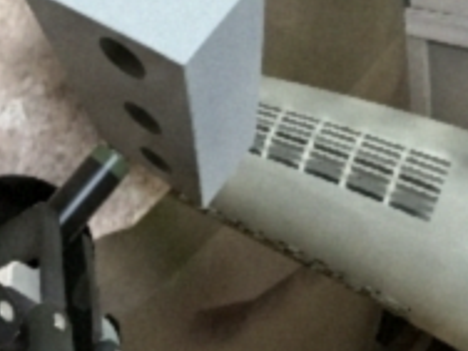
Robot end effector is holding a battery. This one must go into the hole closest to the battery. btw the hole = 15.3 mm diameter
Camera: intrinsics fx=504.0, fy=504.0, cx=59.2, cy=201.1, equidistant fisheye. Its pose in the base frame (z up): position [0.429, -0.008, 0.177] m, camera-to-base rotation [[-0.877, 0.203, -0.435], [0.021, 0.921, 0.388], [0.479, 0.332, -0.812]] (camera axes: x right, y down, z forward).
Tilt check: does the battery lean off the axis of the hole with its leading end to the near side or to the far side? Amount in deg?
near side, 2°
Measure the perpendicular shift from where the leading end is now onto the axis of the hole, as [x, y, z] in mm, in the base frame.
[3.7, -4.2, 6.0]
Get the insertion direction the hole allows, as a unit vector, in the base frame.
[-0.75, -0.66, 0.00]
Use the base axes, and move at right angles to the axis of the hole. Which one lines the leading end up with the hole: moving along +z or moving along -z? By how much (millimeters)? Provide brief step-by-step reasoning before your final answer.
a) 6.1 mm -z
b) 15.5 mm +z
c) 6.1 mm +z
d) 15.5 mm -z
Move right ≈ -0.8 mm, along [-0.53, 0.60, 0.60]
Move to the far side ≈ -8.2 mm, along [-0.40, 0.45, -0.80]
z: -0.8 × 0.6 + -8.2 × -0.8 = 6.1 mm
Answer: c
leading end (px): (116,153)
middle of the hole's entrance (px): (142,118)
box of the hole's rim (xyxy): [123, 101, 162, 134]
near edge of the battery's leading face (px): (119,150)
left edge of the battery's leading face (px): (99,139)
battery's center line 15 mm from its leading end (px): (87,189)
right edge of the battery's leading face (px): (133,167)
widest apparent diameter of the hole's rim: 49 px
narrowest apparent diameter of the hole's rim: 14 px
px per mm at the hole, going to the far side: 0.9
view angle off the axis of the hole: 73°
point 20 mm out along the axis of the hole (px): (102,166)
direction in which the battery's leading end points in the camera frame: [0.64, -0.77, 0.03]
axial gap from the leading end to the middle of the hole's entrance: 12.3 mm
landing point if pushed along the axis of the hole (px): (139,125)
